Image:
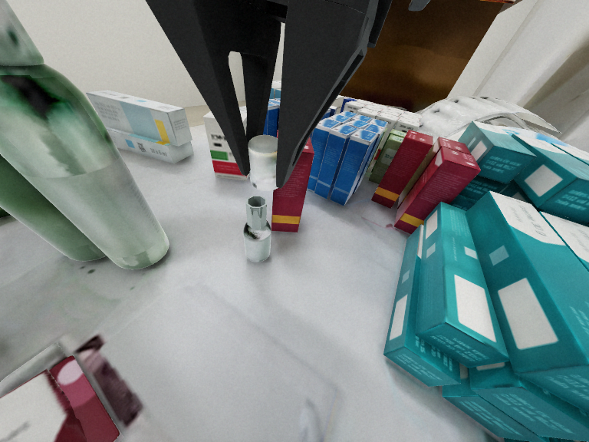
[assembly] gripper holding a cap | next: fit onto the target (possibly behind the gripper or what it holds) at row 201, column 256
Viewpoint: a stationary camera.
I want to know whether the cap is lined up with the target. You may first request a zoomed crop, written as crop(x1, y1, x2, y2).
crop(180, 110, 310, 240)
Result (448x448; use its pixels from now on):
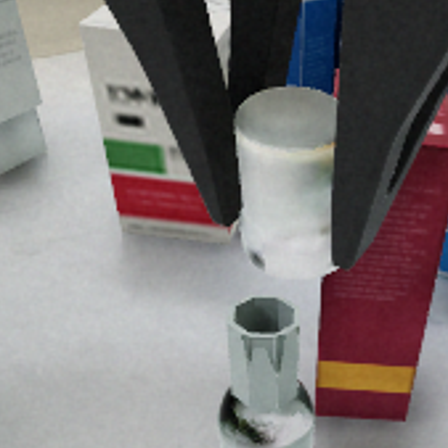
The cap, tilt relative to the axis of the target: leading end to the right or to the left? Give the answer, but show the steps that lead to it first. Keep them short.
Leading end at (300, 243)
20 mm back along its center line: (295, 164)
If it were straight, that would be at (302, 148)
The difference has a component of 7.5 px to the left
At about 5.69 px/mm, that's 7.5 / 5.69 = 1.3 mm
Its rear end leans asin(1.3 / 20) = 4° that way, so its leading end points to the right
Answer: Right
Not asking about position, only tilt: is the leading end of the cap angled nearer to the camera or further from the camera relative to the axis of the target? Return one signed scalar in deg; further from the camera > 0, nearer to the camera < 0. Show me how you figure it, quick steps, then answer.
If it were straight, the cap would be seen about 58° from end-on
It's seen about 43° from end-on
Its rear end leans 58 - 43 = 15° nearer to the camera, so its leading end points further from the camera
Answer: 15
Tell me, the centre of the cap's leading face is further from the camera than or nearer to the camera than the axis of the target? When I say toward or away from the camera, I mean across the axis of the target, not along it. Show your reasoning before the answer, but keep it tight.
Leading end at (300, 243), target at (264, 315)
Gap along the axis ≈ 22.3 mm
Pushed straight on, it lands at (298, 327)
Its miss has a component of 12.0 px nearer to the camera
Scale that way ≈ 2.72 px/mm
Offset = 12.0 / 2.72 = 4.4 mm
Answer: Nearer
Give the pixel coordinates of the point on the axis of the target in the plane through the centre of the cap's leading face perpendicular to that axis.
(262, 230)
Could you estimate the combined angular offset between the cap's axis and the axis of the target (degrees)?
15°
